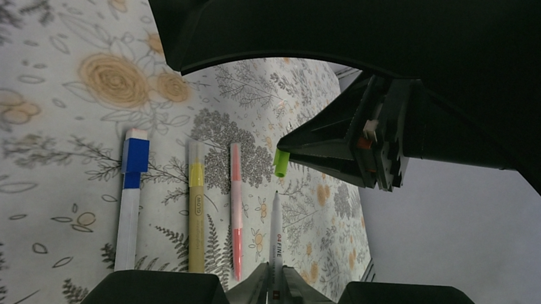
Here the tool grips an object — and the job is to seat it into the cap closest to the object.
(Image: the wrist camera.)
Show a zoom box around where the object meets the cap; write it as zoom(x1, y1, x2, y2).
zoom(220, 150, 320, 250)
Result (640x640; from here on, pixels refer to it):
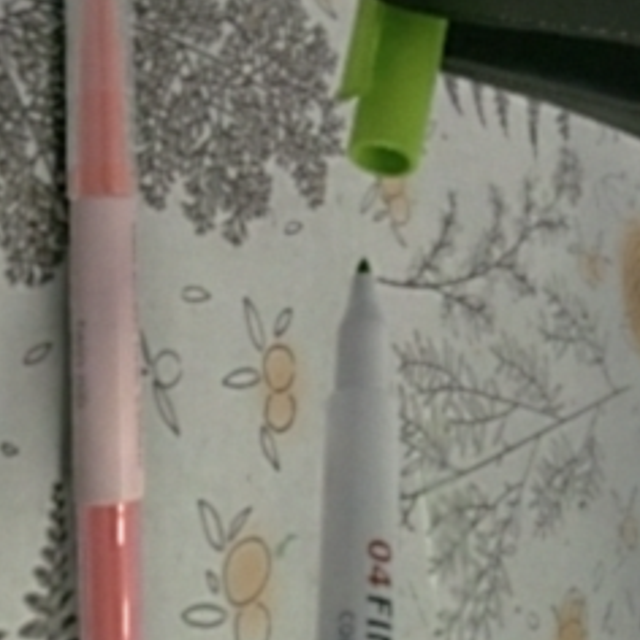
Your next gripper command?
Swing the object's rear end 9.1 degrees left and 10.0 degrees away from the camera, pivoting on its leading end. Shift the object 11 mm toward the camera. Then slide it straight in.
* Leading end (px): (363, 258)
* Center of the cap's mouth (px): (382, 159)
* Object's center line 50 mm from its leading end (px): (358, 607)
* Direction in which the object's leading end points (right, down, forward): [0.04, -0.71, 0.70]
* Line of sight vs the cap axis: 61.9 degrees
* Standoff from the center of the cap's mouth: 11 mm
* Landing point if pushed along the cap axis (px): (377, 193)
